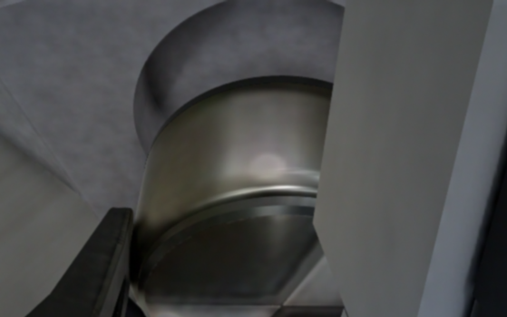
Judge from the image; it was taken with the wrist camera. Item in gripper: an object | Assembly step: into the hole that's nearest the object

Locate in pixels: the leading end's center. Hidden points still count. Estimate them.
[278, 183]

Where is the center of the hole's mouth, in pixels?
[275, 125]

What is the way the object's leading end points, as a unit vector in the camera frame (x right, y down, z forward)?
[-0.02, -0.71, 0.70]

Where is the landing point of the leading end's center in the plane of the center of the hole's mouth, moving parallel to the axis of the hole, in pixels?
[278, 172]

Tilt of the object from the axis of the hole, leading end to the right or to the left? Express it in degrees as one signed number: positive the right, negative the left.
0

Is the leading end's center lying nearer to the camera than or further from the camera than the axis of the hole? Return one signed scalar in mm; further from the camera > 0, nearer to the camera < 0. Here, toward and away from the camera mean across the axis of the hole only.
+16

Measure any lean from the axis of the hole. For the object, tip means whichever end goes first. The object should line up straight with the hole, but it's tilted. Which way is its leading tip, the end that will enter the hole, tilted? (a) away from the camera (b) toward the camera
b

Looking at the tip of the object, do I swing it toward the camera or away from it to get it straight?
Away

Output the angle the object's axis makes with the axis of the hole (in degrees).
2°
